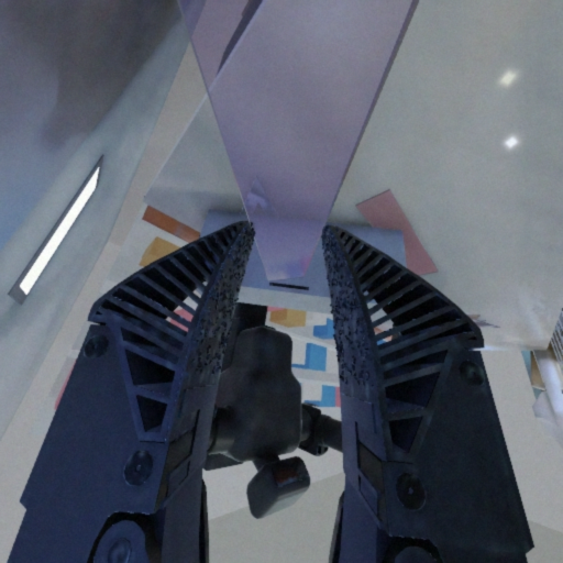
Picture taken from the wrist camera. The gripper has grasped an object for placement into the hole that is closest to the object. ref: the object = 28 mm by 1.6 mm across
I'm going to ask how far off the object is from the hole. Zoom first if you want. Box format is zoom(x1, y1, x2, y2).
zoom(220, 130, 410, 320)
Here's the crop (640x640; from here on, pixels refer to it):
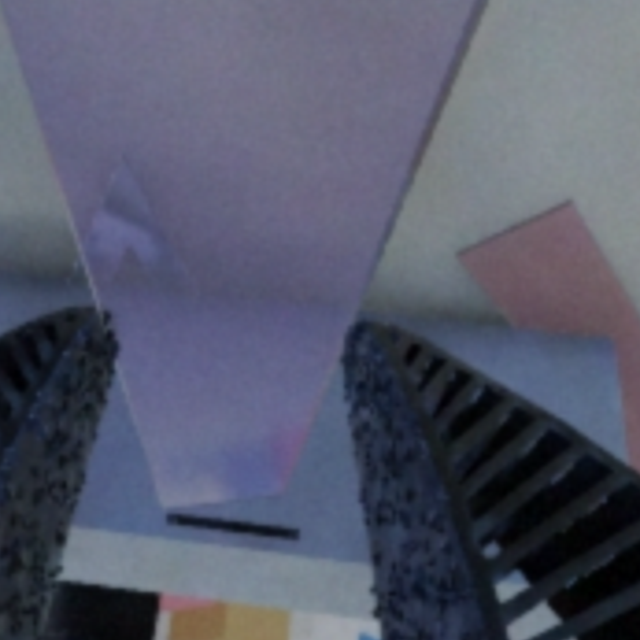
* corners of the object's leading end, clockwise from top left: (163, 505), (279, 491), (280, 497), (164, 511)
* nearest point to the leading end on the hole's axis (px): (233, 508)
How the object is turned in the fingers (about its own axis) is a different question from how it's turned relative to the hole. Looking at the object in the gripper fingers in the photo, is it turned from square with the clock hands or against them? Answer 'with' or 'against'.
against
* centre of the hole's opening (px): (232, 526)
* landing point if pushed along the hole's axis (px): (221, 519)
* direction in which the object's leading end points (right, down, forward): [0.01, 0.21, 0.98]
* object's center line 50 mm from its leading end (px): (226, 437)
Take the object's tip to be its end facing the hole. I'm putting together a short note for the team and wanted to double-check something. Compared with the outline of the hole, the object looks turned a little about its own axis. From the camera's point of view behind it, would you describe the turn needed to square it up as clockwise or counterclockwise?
Clockwise
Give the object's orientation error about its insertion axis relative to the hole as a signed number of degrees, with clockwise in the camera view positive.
-15°
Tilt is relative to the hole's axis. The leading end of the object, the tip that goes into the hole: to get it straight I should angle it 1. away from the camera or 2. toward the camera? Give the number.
2
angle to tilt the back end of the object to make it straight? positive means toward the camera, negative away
-11°
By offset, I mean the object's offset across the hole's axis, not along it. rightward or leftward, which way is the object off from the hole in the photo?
leftward
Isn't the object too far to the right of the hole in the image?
No
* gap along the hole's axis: 11.4 mm
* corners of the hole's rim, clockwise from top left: (176, 514), (289, 528), (288, 538), (174, 523)
